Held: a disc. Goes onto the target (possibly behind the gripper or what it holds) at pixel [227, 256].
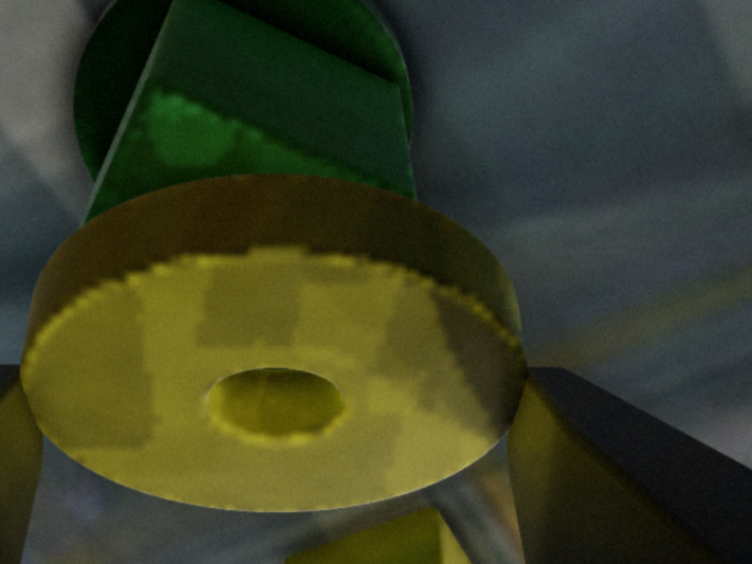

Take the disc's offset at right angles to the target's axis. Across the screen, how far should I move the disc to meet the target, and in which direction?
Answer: 5.4 mm to the left
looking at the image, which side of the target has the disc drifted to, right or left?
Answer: right
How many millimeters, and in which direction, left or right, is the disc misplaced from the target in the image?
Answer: 5.4 mm, right
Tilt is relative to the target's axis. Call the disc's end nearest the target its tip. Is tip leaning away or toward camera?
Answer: toward
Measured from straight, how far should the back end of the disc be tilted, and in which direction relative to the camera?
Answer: 20°, toward the camera
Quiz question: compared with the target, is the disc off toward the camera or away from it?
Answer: Toward it
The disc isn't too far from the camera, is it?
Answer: No, it isn't.
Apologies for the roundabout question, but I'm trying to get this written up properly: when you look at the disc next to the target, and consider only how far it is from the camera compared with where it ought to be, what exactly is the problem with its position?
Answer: It's too close to the camera
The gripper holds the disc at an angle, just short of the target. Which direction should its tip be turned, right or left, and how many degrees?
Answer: Right, 3 degrees
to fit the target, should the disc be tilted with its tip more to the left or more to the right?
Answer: right
